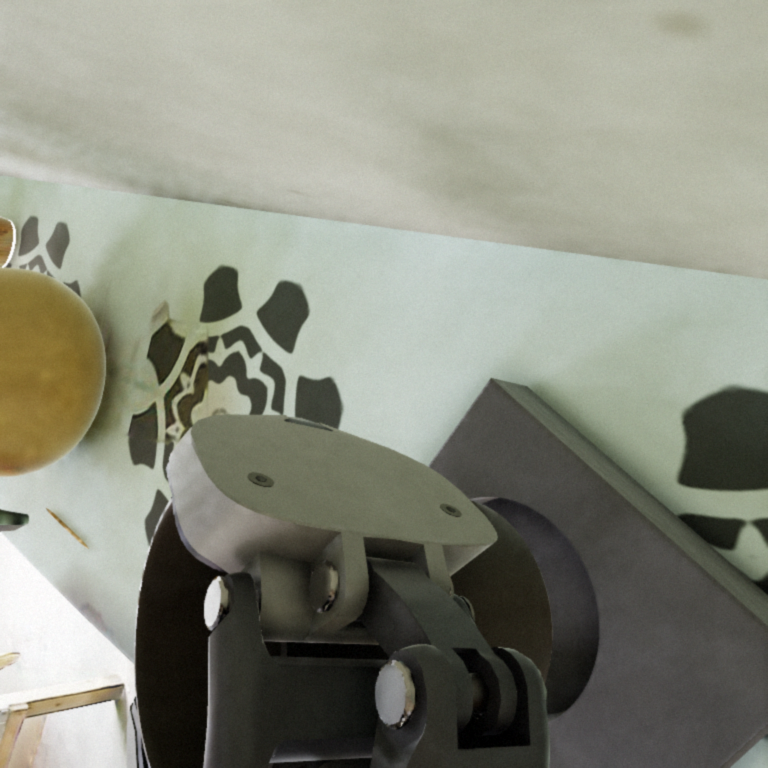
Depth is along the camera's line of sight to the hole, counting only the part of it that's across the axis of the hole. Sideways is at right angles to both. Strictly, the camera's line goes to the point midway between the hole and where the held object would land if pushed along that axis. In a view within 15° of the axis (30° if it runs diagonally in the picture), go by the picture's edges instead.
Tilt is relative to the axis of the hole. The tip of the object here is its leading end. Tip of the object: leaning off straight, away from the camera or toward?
Toward
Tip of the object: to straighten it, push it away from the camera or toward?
Away
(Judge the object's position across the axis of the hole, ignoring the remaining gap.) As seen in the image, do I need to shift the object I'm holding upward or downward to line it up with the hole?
downward
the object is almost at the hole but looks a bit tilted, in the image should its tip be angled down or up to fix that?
its tip should be angled up.
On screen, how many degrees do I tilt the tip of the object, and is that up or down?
6°, up
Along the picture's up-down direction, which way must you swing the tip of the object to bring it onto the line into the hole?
Upward
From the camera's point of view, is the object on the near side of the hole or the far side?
The near side.
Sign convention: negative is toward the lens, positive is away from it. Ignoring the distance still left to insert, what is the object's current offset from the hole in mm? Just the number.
-5.8
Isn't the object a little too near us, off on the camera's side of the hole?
Yes
